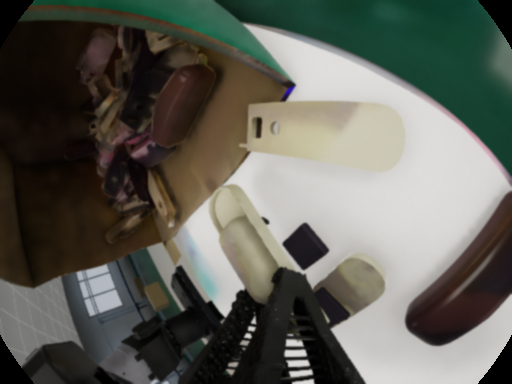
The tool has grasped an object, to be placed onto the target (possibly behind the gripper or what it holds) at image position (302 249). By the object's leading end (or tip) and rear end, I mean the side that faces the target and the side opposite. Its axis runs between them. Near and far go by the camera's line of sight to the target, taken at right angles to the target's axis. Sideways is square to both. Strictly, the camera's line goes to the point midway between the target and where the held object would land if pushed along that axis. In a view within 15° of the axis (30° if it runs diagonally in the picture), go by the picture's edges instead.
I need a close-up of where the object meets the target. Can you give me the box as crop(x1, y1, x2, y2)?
crop(100, 120, 350, 370)
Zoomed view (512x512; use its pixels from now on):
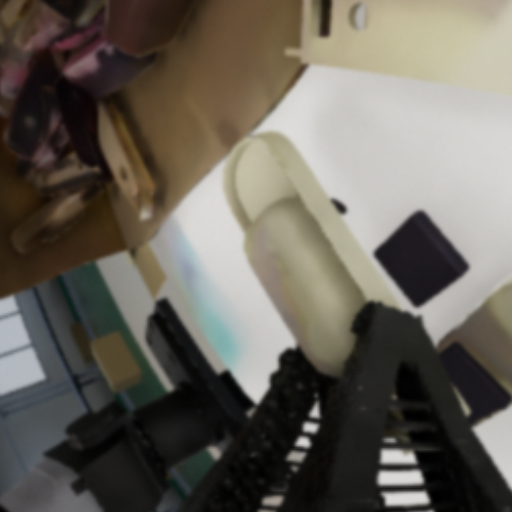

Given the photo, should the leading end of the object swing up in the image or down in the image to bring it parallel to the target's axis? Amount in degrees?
0 degrees

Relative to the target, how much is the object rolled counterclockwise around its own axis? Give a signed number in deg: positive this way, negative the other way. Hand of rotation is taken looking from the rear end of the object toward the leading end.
-7

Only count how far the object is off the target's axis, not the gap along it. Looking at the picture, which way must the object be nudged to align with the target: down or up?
Down

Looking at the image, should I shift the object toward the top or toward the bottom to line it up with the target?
Shift it toward the bottom of the image.
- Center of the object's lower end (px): (344, 297)
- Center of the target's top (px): (413, 264)
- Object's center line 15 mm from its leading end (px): (308, 321)
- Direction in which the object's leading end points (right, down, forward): [0.68, -0.19, 0.71]
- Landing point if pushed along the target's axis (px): (407, 254)
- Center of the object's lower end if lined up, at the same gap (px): (352, 309)
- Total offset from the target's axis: 4 mm
